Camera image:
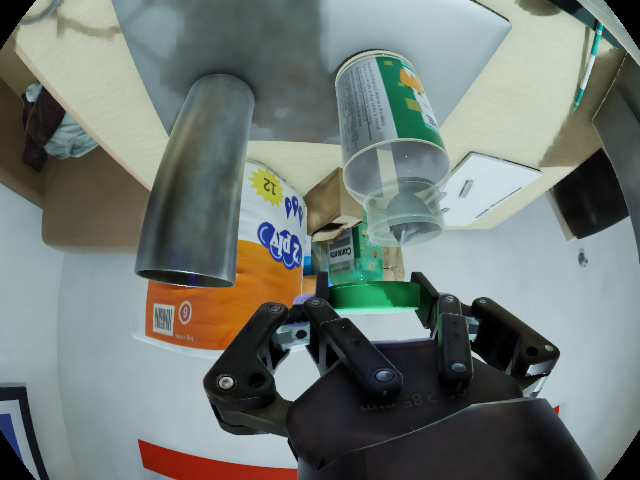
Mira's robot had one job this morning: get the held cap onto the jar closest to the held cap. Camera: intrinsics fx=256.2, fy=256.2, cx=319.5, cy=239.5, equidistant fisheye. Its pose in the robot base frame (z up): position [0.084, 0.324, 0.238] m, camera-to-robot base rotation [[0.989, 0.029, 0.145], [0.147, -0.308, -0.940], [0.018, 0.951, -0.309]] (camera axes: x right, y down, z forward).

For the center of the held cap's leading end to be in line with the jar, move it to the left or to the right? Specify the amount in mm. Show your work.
Leading end at [372, 289], jar at [406, 235]
Gap along the axis ≈ 34.4 mm
Pushed straight on, it lands at [369, 237]
Its miss has a component of 37.8 px to the left
Scale that way ≈ 1.5 px/mm
Offset = 37.8 / 1.5 = 25.2 mm
Answer: 25.2 mm right
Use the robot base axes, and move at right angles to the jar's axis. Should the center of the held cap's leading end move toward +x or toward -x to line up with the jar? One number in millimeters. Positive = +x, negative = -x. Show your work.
Move to the right ≈ 25.3 mm, along [0.91, 0.42, 0.00]
Move away from the viewer ≈ 5.5 mm, along [0.42, -0.91, 0.00]
x: 25.3 × 0.91 + 5.5 × 0.42 = 25.3 mm
Answer: 25.3
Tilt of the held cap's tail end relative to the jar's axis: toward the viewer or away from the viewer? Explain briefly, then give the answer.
If it were straight, the held cap would be seen about 84° from end-on
It's seen about 82° from end-on
Its tail end leans 84 - 82 = 2° toward the viewer, so its leading end points away from the viewer
Answer: Toward
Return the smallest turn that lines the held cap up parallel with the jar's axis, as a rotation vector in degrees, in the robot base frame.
[1, 2, 0]
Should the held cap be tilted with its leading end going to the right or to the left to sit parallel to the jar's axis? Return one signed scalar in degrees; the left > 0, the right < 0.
1
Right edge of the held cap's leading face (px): [419, 286]
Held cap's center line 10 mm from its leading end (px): [373, 305]
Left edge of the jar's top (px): [368, 239]
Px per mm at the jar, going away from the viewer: 0.5
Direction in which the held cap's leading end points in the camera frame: [0.02, -0.94, 0.34]
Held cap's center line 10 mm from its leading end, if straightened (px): [373, 305]
